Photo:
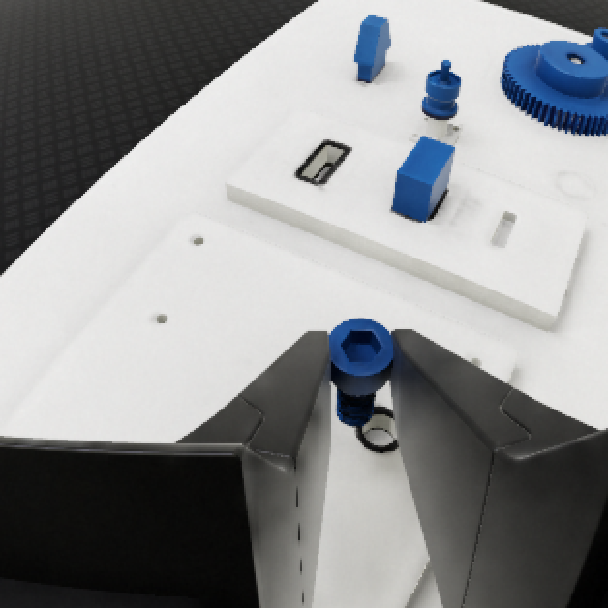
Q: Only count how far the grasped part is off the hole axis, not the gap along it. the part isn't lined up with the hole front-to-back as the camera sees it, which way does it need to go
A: back, away from the camera
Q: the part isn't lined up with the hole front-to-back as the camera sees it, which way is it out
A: forward, toward the camera
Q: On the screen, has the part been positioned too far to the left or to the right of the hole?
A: It has been positioned too far to the left.
